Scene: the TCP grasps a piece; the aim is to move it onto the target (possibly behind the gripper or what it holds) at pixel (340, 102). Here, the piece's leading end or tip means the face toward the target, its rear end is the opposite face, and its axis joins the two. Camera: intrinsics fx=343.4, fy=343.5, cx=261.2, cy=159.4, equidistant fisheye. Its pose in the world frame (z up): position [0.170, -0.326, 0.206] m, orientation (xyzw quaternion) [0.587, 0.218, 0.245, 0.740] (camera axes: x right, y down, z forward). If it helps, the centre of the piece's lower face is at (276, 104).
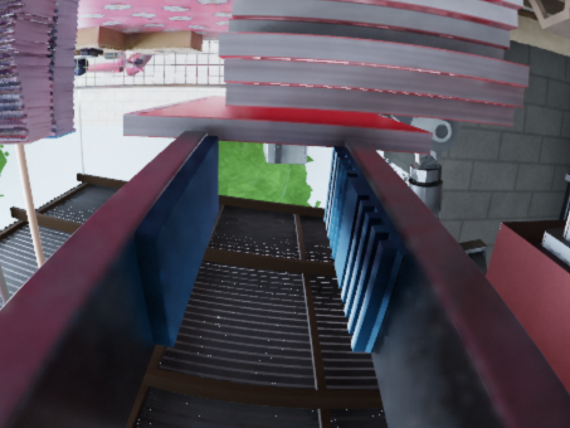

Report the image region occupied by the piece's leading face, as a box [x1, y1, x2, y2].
[122, 95, 433, 132]
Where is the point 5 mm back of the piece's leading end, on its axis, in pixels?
(276, 116)
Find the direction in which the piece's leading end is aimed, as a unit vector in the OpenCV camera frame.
[0.05, -0.97, -0.22]
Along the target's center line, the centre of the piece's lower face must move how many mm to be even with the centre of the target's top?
2.6 mm
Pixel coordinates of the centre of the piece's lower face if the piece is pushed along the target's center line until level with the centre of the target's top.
(277, 98)
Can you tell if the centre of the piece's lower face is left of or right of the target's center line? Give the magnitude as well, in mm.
Left, 27.2 mm
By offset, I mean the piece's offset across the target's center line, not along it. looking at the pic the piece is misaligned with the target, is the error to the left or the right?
to the left
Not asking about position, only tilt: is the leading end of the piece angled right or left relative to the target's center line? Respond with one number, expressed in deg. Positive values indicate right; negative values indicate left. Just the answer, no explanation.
+1
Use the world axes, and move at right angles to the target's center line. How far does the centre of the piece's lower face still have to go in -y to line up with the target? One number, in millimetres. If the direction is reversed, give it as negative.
-17.8
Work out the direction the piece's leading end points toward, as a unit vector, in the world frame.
[0.01, 0.01, -1.00]
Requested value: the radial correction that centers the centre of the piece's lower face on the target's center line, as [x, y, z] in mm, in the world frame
[20.8, 17.8, 0.0]
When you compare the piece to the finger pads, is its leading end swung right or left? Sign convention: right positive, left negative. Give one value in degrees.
0
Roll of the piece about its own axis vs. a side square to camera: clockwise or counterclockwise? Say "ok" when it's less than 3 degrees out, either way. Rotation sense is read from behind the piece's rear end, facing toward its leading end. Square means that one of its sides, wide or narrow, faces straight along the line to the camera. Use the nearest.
ok
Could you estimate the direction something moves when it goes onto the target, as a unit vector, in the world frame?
[0.00, 0.00, -1.00]
